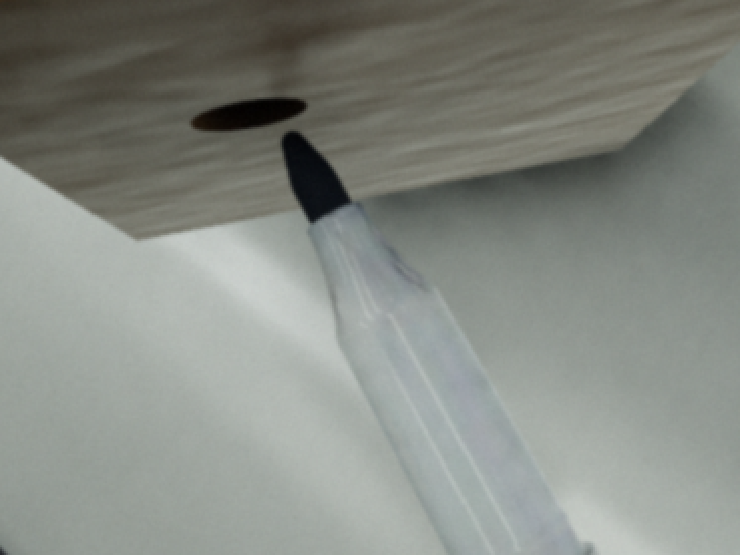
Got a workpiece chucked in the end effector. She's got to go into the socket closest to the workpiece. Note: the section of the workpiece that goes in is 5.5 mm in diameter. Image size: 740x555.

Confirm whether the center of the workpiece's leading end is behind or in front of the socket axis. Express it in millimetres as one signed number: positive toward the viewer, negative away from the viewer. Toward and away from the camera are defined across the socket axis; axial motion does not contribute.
0.3
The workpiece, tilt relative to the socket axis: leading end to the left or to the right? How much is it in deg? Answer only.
left, 17°
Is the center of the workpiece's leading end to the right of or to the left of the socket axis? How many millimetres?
right, 2.4 mm
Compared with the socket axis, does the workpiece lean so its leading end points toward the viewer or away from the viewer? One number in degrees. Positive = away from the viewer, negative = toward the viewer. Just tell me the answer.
3
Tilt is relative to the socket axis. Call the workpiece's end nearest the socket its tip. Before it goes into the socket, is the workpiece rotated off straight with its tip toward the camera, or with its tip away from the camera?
It's rotated with its tip away from the camera.
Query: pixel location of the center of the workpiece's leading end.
x=287, y=132
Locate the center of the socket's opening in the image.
x=249, y=114
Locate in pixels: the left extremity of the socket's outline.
x=190, y=124
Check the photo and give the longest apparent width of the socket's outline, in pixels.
119 px
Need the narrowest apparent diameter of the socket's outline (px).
28 px
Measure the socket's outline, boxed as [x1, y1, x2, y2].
[190, 97, 307, 131]
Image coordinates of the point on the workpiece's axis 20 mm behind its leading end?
x=421, y=378
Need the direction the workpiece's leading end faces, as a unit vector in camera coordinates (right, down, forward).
[-0.48, -0.87, 0.07]
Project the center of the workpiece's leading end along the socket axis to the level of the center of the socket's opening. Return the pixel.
x=282, y=108
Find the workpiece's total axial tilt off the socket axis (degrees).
17°
